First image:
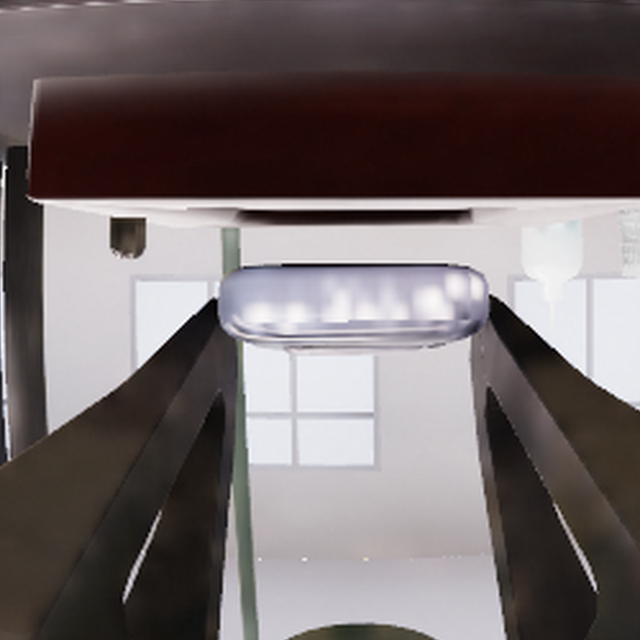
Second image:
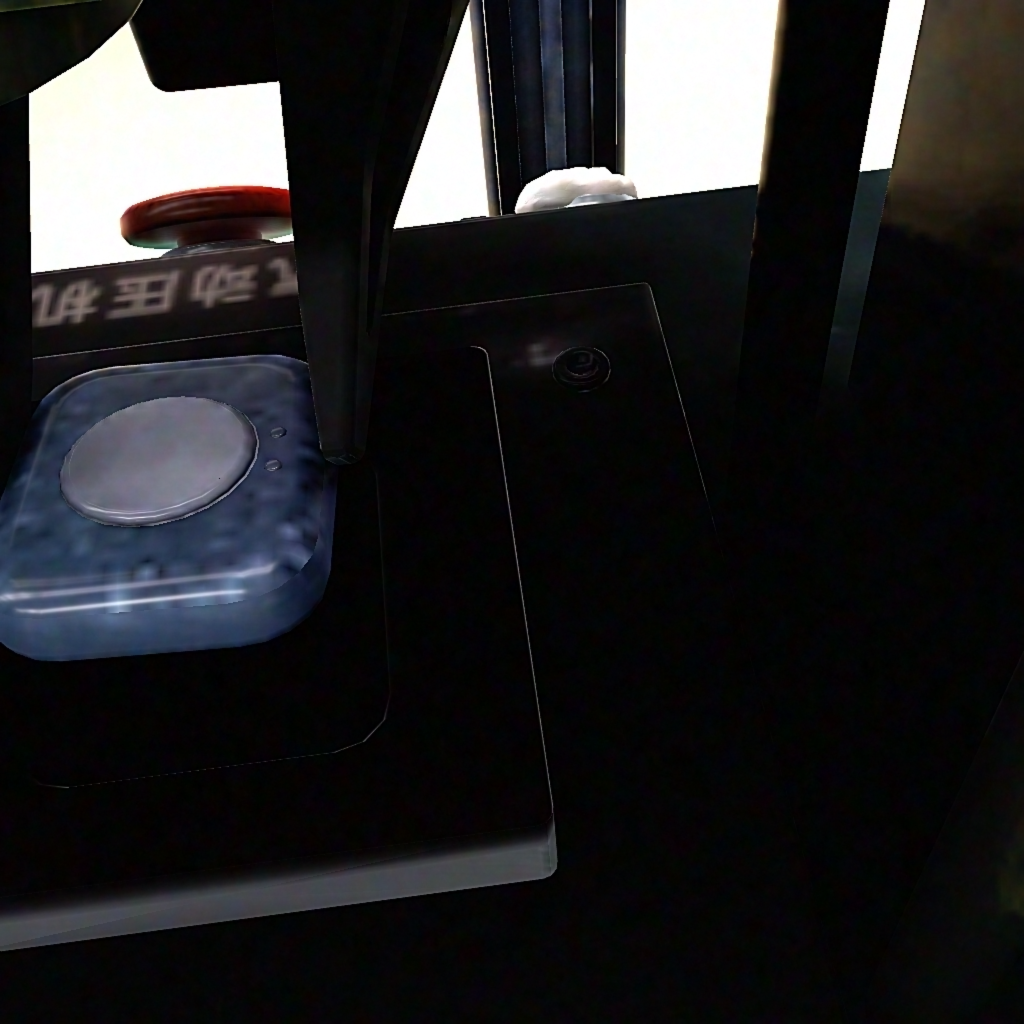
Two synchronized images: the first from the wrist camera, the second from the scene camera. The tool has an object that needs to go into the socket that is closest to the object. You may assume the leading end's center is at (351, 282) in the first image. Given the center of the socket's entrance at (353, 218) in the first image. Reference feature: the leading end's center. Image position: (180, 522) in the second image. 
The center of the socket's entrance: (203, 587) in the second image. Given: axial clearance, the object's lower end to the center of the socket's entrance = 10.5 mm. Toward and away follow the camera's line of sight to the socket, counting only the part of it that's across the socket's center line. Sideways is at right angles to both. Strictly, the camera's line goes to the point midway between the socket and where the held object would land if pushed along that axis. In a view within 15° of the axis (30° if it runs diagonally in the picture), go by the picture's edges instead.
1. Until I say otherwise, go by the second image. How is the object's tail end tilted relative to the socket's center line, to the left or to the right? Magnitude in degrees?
4° right

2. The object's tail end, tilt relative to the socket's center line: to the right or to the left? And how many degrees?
4° right

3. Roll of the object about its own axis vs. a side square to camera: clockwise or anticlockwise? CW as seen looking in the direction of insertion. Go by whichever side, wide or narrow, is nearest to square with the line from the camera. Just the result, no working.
clockwise

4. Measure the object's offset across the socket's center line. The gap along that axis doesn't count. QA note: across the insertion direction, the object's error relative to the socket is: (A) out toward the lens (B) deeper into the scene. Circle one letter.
B

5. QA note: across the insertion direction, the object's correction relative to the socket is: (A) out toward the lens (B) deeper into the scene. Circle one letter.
A

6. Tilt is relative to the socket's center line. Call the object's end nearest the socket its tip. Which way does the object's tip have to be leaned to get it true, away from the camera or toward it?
Away

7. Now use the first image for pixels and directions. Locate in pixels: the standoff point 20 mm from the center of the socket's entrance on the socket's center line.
(353, 339)

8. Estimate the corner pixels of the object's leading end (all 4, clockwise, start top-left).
(211, 261), (498, 260), (447, 295), (247, 296)

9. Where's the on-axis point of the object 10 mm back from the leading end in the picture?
(351, 344)

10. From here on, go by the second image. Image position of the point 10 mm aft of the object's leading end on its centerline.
(160, 460)

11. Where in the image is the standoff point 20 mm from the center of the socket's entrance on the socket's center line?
(160, 487)

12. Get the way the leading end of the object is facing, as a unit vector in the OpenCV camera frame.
[0.07, 0.73, 0.68]

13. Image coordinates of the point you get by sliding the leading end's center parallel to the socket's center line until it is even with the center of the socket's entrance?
(202, 573)

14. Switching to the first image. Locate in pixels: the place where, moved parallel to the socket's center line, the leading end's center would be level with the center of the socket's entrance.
(350, 217)

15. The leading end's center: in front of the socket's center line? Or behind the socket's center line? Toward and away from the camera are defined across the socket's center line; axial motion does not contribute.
in front
